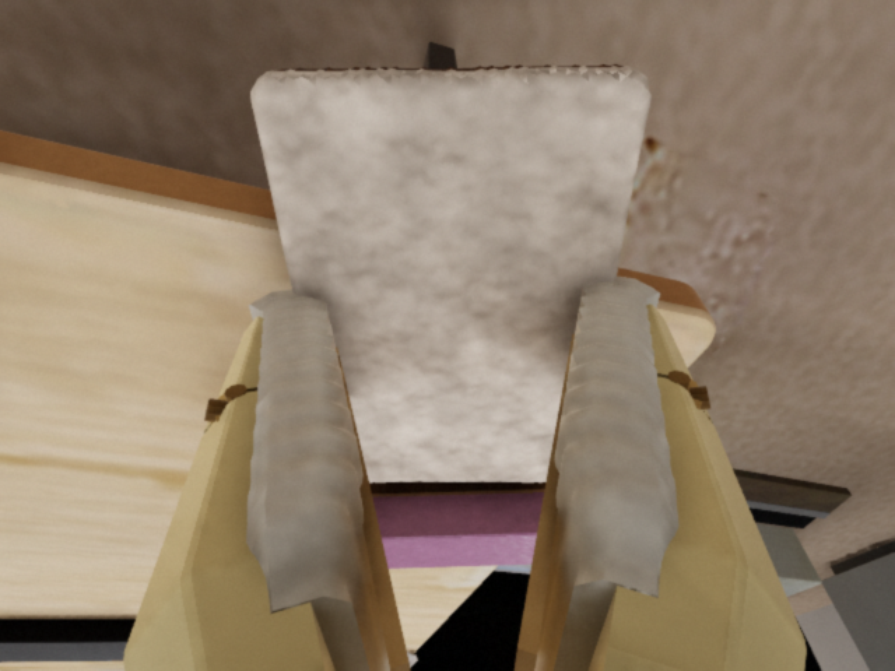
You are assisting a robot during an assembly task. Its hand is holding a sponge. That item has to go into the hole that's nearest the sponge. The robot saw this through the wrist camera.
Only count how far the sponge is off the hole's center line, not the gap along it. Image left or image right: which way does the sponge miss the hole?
Image right
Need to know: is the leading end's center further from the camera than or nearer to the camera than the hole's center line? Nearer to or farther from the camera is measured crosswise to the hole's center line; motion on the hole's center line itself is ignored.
nearer
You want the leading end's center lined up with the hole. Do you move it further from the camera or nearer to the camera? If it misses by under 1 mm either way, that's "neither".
further
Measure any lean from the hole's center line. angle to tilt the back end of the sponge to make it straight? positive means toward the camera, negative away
+12°
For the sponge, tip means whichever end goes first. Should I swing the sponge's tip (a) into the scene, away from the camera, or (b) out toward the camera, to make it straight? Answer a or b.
a
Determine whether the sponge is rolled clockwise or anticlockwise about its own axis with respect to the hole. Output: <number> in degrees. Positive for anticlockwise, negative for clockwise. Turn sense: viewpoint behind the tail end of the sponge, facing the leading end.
-1
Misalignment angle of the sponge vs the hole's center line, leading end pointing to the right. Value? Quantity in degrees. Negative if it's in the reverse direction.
-1
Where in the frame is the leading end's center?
(454,469)
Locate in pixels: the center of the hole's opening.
(436,467)
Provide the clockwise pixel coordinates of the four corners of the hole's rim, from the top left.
(323,448), (549,441), (558,488), (314,496)
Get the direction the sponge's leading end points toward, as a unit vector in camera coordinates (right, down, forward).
[0.02, 0.84, 0.54]
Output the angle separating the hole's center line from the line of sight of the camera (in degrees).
29°
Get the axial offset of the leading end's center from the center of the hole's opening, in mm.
4.7 mm
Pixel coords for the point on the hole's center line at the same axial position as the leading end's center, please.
(435,460)
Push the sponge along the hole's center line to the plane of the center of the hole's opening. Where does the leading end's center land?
(454,476)
